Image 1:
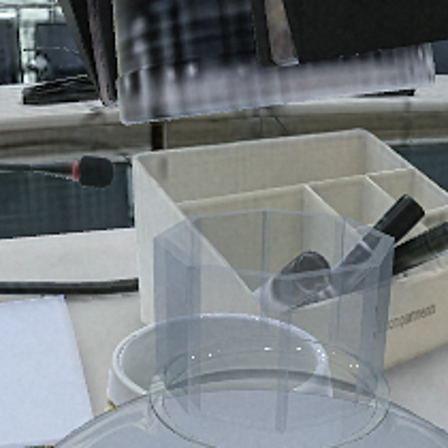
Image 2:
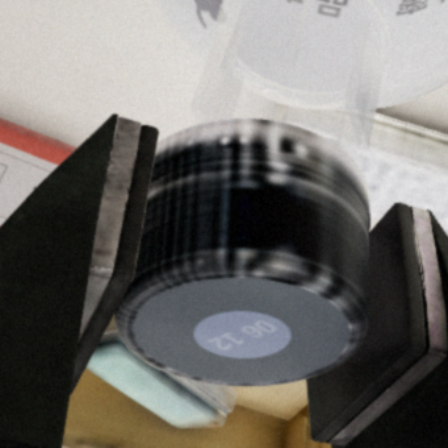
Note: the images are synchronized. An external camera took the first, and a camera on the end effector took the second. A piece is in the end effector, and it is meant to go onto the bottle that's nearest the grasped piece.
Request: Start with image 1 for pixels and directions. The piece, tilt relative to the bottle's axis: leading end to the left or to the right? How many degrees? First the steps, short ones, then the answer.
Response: Leading end at (278, 104)
10 mm back along its center line: (266, 7)
If it were straight, that would be at (280, 5)
The difference has a component of 14.1 px to the left
At about 9.97 px/mm, that's 14.1 / 9.97 = 1.4 mm
Its tail end leans asin(1.4 / 10) = 8° that way, so its leading end points to the right
Final answer: 8° right

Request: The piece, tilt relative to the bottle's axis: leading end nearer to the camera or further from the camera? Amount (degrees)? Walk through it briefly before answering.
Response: If it were straight, the piece would be seen about 84° from end-on
It's seen about 90° from end-on
Its tail end leans 90 - 84 = 6° further from the camera, so its leading end points nearer to the camera
Final answer: 6° nearer

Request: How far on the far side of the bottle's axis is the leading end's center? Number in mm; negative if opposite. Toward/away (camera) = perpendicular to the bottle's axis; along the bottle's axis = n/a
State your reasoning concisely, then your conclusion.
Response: Image 1: leading end at (278, 104), bottle at (276, 237)
Image 2: leading end at (248, 198), bottle at (278, 129)
Let g be the gap along the axis, d the offset away from image 1's camera, and s the offset to the right in image 1
s ≈ 0.0 mm
In image 1 it looks 13.4 mm out along the axis: 0.96 g + 0.29 d = 13.4
In image 2 it looks -1.4 mm across the axis (right is positive): 0.68 d - 0.74 s = -1.4
Solving: g = 14.6 mm, d = -2.1 mm
Final answer: -2.1

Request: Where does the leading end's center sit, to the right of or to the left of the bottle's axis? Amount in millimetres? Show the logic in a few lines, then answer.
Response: Leading end at (278, 104), bottle at (276, 237)
Gap along the axis ≈ 14.7 mm
Pushed straight on, it lands at (276, 243)
Its miss has a component of 0.0 px to the left
Scale that way ≈ 9.35 px/mm
Offset = 0.0 / 9.35 = 0.0 mm
Final answer: 0.0 mm
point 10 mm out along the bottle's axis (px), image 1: (278, 146)
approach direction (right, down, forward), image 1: [-0.01, 0.97, 0.25]
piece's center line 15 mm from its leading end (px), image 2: (243, 296)
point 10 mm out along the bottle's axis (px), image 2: (264, 181)
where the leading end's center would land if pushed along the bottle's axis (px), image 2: (270, 119)
